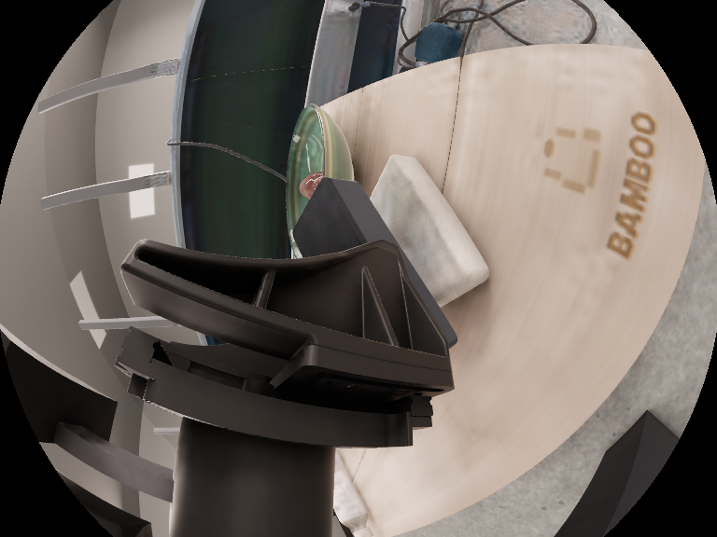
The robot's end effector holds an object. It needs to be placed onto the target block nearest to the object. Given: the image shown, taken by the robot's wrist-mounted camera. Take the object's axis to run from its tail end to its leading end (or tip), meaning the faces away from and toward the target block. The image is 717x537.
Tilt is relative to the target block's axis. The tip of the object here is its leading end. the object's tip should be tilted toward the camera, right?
yes

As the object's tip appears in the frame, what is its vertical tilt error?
Tip tilted up

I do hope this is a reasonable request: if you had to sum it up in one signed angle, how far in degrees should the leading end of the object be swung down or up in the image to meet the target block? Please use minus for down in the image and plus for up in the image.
-2°

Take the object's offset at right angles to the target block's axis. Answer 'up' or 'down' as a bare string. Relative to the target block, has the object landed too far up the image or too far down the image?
down

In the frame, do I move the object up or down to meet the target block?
up

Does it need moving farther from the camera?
No.

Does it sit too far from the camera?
Yes.
